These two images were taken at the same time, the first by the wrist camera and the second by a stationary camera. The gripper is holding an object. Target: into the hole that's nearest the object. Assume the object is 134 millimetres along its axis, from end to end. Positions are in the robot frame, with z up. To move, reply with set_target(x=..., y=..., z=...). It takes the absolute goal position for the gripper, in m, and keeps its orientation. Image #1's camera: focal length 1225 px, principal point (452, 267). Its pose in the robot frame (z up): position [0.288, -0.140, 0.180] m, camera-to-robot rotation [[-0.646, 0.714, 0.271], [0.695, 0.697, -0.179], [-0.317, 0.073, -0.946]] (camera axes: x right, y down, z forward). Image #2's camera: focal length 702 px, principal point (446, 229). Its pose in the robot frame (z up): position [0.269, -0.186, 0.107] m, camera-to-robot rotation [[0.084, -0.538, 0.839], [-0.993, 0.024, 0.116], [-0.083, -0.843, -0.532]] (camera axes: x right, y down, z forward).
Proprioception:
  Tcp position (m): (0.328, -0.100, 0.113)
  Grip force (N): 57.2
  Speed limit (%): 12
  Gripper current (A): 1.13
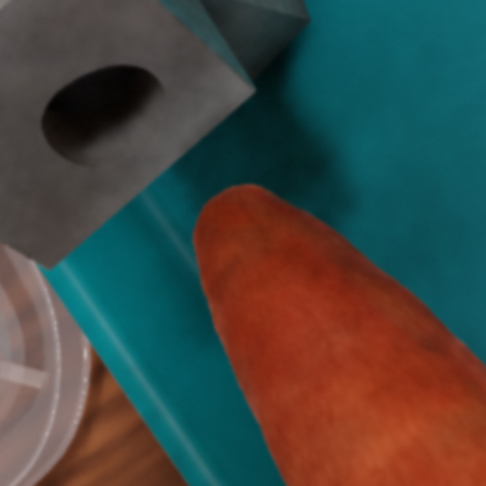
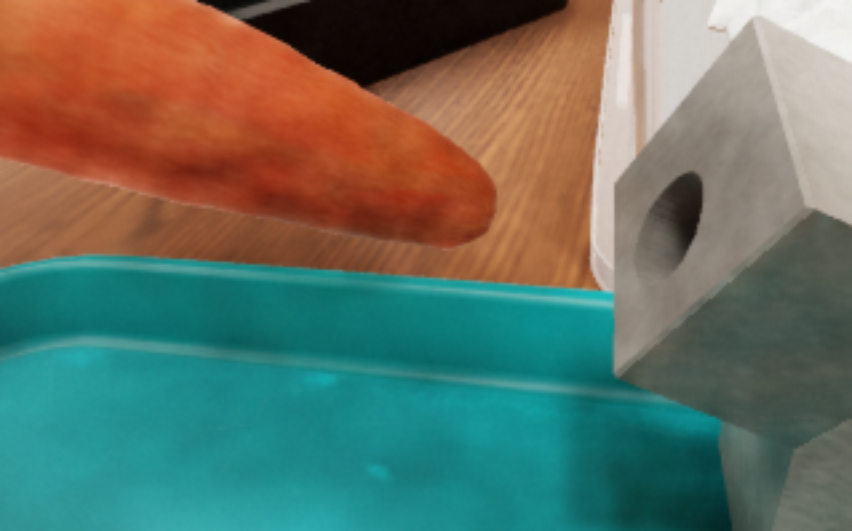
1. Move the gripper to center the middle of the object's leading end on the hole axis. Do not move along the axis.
set_target(x=0.333, y=-0.102, z=0.117)
